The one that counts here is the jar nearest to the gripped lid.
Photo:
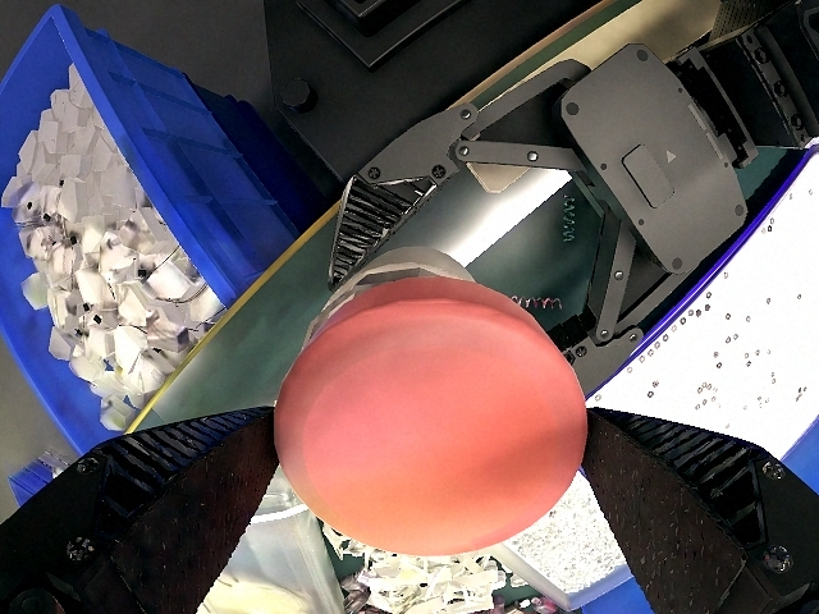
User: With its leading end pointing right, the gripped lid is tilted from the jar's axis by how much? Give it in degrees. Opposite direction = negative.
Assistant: -1
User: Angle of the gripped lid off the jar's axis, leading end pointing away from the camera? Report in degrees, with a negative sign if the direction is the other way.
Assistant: -3
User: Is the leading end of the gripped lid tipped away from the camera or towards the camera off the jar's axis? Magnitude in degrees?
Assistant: Towards, 3°
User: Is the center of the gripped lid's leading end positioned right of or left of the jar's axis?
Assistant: Right
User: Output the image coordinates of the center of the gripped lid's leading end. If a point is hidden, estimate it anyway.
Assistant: (430, 407)
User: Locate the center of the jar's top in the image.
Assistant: (403, 389)
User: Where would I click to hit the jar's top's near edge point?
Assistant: (412, 278)
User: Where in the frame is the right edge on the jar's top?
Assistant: (513, 398)
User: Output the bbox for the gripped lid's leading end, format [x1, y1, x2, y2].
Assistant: [300, 276, 560, 501]
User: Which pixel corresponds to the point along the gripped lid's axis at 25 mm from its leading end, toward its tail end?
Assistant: (430, 459)
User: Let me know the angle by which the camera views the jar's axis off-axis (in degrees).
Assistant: 25°
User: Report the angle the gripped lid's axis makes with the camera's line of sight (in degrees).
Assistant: 31°
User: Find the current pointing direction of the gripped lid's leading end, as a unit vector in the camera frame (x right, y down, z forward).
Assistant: [0.05, -0.28, 0.96]
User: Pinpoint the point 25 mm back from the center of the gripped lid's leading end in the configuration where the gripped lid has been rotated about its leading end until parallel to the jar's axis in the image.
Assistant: (429, 454)
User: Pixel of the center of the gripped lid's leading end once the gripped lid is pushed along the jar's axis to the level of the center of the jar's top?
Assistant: (430, 391)
